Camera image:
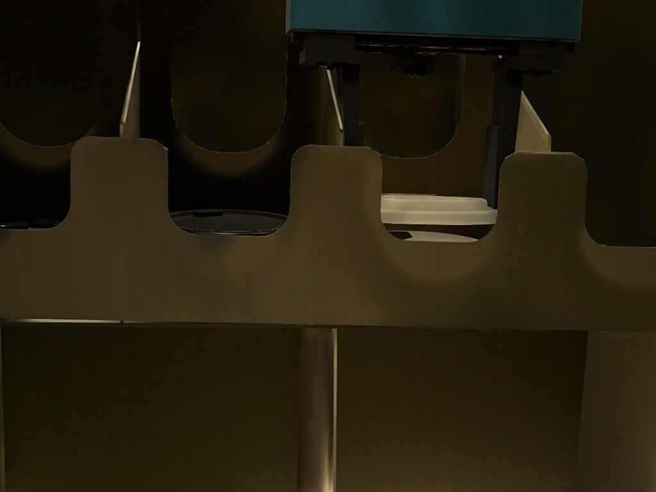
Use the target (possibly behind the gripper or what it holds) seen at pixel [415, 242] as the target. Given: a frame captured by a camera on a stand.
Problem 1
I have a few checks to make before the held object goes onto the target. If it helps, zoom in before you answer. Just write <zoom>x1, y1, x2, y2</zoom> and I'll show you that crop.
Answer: <zoom>320, 110, 590, 380</zoom>
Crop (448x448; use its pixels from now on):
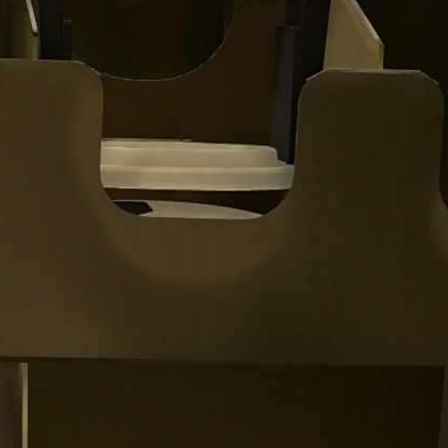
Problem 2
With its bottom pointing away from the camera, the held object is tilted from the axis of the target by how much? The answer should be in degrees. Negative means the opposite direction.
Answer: -6
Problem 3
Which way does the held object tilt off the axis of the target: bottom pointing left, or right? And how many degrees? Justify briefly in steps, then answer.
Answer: Bottom at (156, 182)
10 mm back along its center line: (157, 150)
If it were straight, that would be at (158, 151)
The difference has a component of 0.7 px left
At about 3.16 px/mm, that's 0.7 / 3.16 = 0.2 mm
Its rear end leans asin(0.2 / 10) = 1° that way, so its bottom points right
=> 1° right
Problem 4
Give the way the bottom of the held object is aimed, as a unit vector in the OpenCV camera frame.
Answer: [-0.02, 1.00, 0.07]
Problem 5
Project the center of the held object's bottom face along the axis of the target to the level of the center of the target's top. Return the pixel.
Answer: (154, 218)
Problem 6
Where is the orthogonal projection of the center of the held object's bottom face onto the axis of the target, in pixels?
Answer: (159, 183)
